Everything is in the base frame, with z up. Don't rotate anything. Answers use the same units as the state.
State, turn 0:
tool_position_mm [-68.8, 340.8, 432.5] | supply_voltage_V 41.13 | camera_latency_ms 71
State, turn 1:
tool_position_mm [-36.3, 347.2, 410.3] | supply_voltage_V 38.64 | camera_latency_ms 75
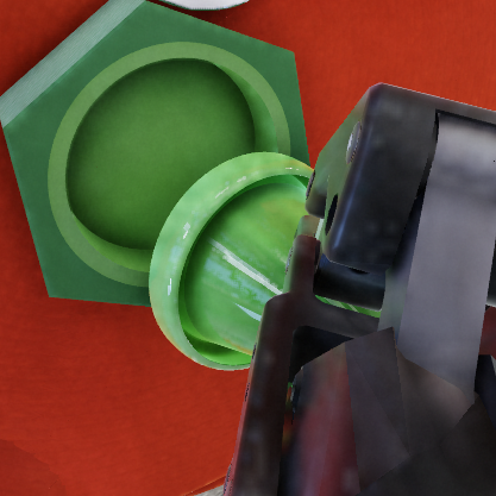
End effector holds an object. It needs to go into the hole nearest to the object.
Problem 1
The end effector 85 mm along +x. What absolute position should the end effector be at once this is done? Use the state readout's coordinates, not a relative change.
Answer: [48.7, 347.2, 410.3]

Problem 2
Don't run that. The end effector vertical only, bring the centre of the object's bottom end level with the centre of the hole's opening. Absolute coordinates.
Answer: [-36.3, 347.2, 399.7]

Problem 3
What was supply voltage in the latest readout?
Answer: 38.64 V
